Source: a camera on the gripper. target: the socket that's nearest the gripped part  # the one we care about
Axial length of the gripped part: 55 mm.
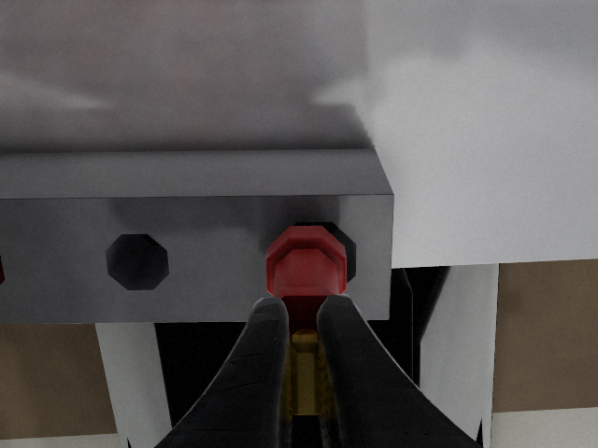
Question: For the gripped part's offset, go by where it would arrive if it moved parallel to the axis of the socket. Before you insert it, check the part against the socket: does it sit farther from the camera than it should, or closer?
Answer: Closer
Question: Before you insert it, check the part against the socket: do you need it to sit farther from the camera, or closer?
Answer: Farther
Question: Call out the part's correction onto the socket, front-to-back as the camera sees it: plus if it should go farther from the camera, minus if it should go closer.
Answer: +2.9 mm
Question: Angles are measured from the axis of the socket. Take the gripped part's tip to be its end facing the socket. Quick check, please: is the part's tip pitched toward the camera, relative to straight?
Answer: No
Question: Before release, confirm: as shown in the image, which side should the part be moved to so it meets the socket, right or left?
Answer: Right
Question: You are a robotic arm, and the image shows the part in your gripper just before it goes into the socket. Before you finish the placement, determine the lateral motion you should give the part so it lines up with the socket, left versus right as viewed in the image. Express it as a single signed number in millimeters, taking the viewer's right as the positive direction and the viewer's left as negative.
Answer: +2.1 mm
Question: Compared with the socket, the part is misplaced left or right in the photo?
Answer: Left
